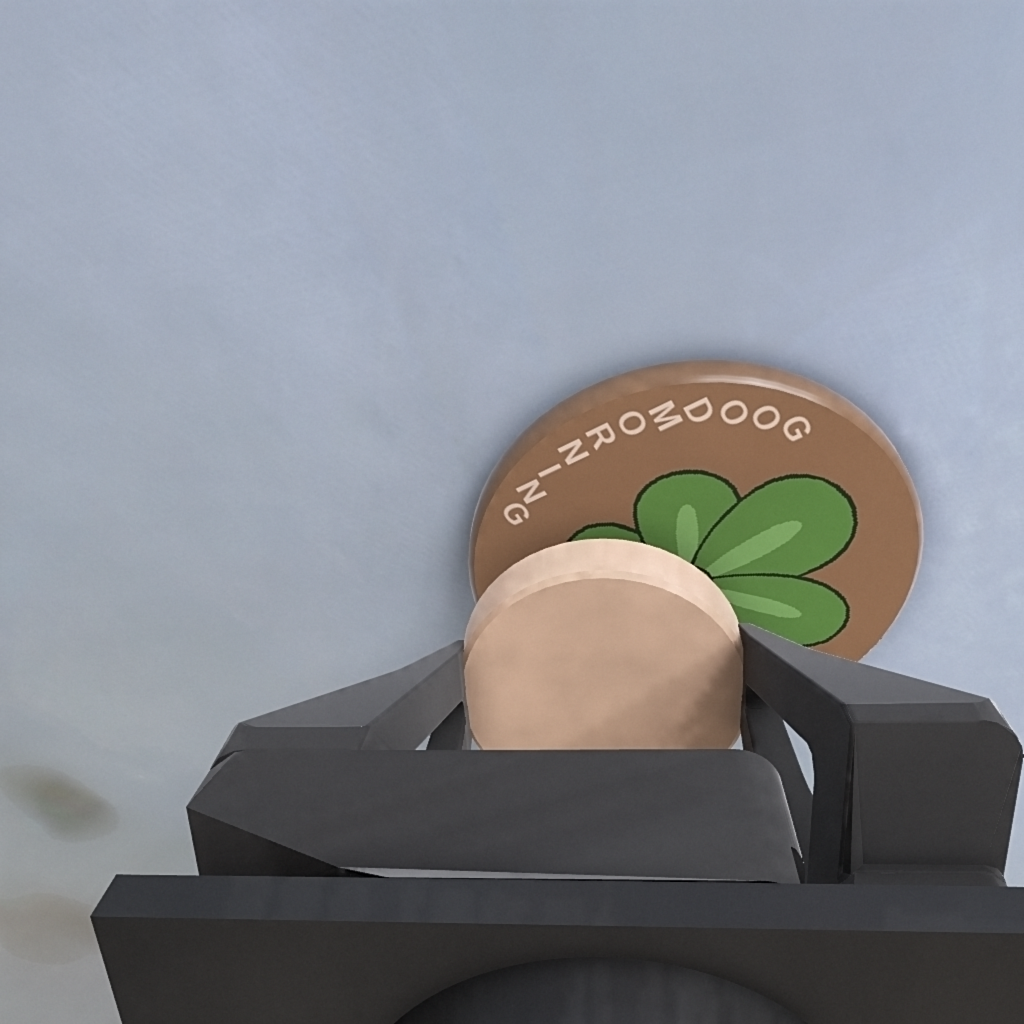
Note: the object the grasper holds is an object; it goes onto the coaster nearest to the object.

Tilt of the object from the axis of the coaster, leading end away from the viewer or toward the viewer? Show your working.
If it were straight, the object would be seen about 44° from end-on
It's seen about 36° from end-on
Its rear end leans 44 - 36 = 8° toward the viewer, so its leading end points away from the viewer
So: Away
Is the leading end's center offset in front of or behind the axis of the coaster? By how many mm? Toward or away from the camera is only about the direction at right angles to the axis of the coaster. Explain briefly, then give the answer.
Leading end at (602, 655), coaster at (691, 575)
Gap along the axis ≈ 19.8 mm
Pushed straight on, it lands at (599, 592)
Its miss has a component of 8.2 px away from the viewer
Scale that way ≈ 3.47 px/mm
Offset = 8.2 / 3.47 = 2.4 mm
So: Behind, 2.4 mm
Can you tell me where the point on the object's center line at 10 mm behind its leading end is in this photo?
(602, 685)
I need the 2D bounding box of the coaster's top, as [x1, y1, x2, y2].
[471, 378, 921, 727]
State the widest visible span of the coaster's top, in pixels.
455 px
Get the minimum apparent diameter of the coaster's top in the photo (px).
346 px
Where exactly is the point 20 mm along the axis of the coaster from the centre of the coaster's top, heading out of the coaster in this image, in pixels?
(702, 639)
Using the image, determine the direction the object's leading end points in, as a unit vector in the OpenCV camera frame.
[0.07, -0.47, 0.88]
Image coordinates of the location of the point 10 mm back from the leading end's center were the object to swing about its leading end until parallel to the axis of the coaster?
(603, 691)
